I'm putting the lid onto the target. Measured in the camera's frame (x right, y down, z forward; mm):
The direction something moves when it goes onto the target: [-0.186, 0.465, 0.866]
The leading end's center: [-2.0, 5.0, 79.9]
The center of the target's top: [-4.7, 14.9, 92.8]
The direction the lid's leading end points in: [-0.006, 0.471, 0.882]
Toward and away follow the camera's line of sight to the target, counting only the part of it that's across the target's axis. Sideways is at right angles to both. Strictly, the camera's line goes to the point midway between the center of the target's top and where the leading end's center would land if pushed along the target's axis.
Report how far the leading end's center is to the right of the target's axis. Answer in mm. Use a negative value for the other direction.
-1.2
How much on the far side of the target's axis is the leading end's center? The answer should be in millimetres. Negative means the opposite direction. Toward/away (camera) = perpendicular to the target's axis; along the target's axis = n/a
2.4
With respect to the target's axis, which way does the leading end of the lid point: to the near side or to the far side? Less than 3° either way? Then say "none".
far side
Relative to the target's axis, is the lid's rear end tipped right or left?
left
